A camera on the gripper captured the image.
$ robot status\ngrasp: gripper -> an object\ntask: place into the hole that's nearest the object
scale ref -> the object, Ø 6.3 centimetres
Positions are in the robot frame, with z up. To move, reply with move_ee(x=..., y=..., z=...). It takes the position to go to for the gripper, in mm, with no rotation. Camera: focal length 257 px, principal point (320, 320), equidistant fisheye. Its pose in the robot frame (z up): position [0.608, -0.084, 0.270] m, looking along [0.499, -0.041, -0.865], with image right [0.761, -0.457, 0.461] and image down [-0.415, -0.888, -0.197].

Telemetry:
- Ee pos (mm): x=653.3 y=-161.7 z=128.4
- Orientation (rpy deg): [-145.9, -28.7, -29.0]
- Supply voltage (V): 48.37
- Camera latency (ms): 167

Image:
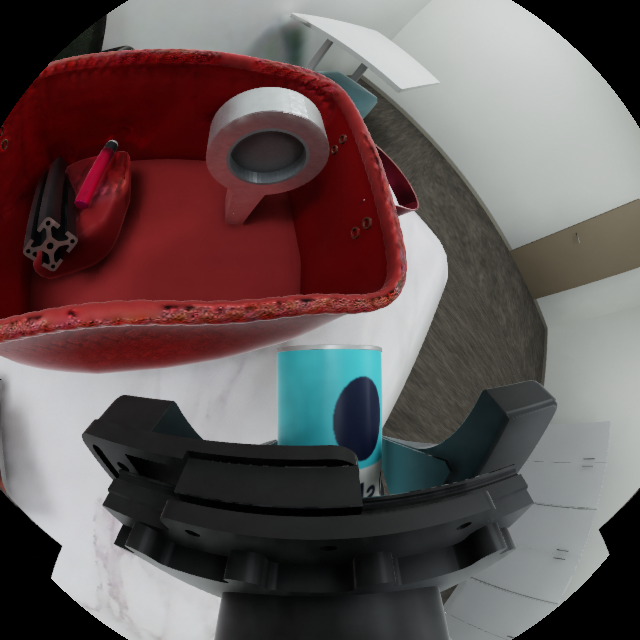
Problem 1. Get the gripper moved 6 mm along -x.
move_ee(x=647.3, y=-161.7, z=128.4)

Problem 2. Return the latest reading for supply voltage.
48.37 V
